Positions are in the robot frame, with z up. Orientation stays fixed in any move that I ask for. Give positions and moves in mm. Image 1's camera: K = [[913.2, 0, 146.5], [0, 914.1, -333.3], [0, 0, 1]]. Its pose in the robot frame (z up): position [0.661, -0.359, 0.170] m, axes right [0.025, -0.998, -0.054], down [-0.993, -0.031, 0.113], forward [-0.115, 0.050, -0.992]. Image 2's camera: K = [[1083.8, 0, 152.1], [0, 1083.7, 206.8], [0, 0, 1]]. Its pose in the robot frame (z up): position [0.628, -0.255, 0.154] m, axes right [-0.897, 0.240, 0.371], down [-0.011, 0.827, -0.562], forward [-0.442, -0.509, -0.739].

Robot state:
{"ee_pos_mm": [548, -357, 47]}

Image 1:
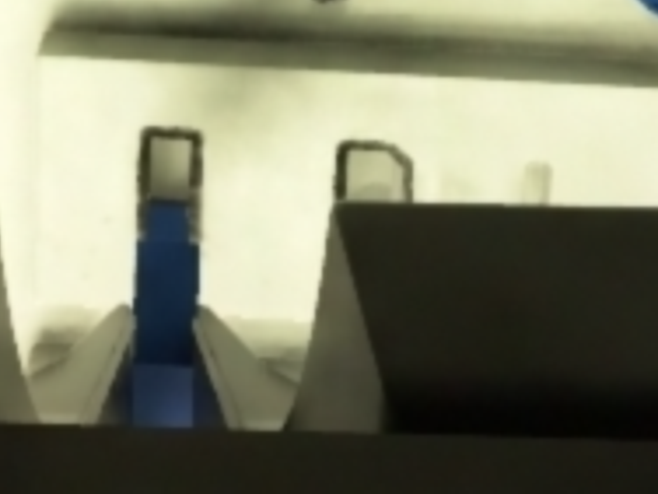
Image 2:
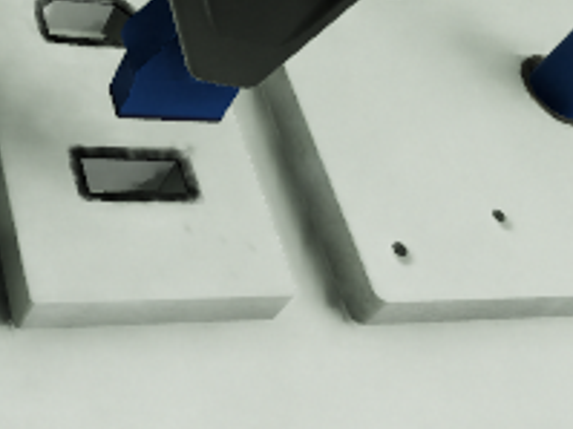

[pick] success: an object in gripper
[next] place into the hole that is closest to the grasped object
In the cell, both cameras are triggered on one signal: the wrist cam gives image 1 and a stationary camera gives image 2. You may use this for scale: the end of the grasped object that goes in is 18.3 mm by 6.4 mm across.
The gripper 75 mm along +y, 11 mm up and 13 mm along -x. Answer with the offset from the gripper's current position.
[-13, 75, 11]
